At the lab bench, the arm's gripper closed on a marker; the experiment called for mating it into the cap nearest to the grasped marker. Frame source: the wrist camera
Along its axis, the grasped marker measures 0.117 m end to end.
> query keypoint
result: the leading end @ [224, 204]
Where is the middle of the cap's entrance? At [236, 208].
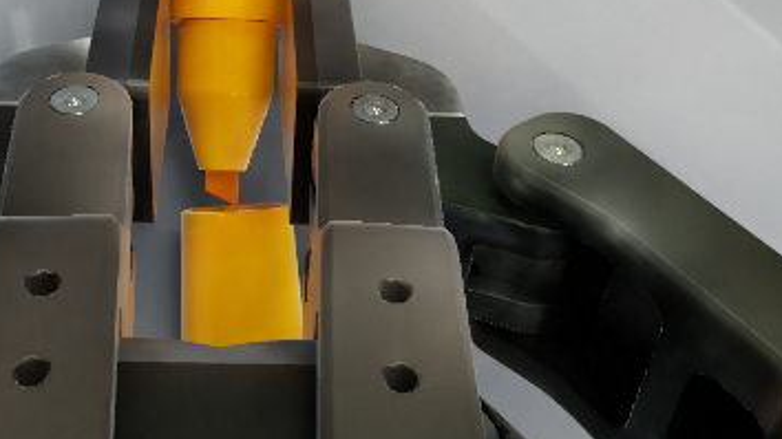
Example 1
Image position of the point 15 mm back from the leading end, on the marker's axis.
[228, 100]
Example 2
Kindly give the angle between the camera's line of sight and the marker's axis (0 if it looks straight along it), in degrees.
85
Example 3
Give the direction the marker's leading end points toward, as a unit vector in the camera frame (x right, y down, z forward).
[-0.03, 1.00, -0.05]
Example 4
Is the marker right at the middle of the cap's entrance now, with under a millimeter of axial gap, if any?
Yes
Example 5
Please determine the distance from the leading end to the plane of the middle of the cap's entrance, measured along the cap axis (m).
0.0007
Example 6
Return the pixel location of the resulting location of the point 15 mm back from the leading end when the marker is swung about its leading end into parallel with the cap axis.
[219, 100]
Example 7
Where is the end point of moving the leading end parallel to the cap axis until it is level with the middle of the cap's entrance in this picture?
[225, 209]
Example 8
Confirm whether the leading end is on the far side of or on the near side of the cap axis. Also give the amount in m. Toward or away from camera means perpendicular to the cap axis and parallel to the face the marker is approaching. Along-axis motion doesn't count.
Hard to tell from this view: somewhere between 0.0190 m to the near side and 0.0040 m to the far side. A closer look or another angle would help.
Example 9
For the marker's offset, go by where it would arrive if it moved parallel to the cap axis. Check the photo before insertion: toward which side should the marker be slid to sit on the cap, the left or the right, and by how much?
The right, 1.6 mm
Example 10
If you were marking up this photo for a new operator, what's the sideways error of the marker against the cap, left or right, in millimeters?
Left, 1.6 mm
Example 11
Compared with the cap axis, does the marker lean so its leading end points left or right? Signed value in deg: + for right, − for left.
-5
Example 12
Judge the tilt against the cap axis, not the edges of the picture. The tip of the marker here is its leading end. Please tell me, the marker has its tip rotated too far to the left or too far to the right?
Too far to the left.
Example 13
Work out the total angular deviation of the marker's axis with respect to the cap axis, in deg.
5
